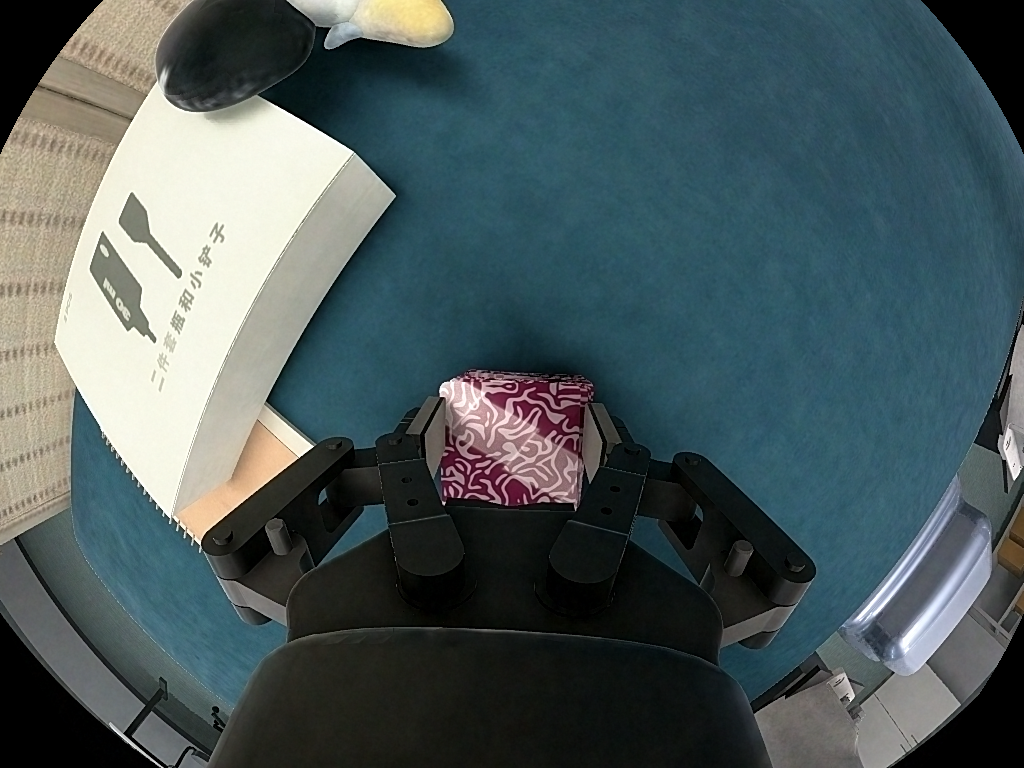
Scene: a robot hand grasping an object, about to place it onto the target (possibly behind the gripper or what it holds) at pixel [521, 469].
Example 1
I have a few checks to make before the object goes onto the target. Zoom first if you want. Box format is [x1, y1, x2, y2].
[340, 290, 710, 660]
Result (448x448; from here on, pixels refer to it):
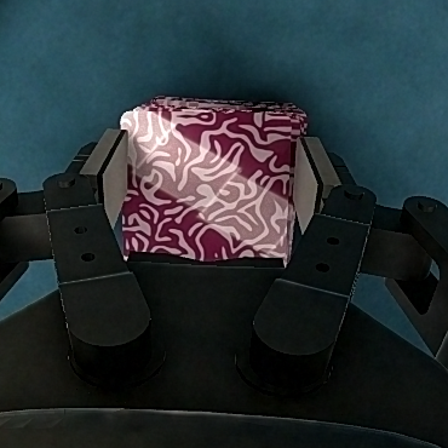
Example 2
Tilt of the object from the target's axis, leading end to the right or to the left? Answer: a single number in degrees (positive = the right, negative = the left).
-1
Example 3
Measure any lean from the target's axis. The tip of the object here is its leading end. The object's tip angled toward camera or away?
away
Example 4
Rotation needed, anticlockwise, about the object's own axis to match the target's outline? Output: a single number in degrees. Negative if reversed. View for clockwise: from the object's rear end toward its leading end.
-1
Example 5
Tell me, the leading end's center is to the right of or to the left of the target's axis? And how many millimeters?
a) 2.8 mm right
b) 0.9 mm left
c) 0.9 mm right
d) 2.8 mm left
d
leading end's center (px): (211, 232)
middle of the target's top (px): (220, 216)
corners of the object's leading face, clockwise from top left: (134, 102), (304, 113), (279, 339), (129, 330)
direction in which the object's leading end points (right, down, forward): [0.02, -0.09, 1.00]
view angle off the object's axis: 19°
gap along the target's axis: 14.7 mm
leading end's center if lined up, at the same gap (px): (219, 233)
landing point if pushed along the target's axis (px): (212, 215)
